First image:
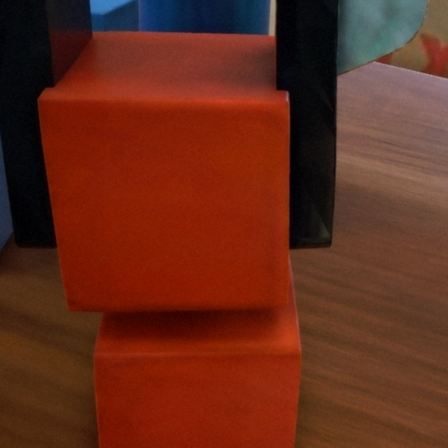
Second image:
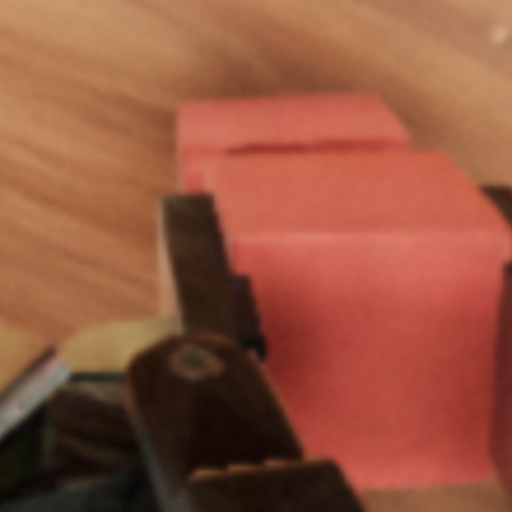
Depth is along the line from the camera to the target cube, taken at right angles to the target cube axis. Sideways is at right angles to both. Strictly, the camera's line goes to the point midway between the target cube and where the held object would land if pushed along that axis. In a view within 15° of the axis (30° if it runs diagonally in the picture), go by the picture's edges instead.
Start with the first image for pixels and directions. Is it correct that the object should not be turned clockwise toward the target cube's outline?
Yes
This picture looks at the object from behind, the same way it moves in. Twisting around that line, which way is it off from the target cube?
Clockwise.
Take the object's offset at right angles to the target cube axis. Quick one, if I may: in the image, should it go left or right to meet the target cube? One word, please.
right
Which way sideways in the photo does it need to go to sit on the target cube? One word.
right
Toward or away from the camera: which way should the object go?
Away from the camera
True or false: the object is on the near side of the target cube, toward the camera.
True
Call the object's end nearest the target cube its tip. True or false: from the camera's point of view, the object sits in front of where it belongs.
True
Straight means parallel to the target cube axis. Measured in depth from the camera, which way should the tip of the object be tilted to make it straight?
Away from the camera
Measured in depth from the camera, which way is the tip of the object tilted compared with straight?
Toward the camera
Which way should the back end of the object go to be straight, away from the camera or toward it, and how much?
Toward the camera, 3 degrees.
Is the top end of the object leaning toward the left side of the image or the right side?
Left side
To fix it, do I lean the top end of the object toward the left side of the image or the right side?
Right side
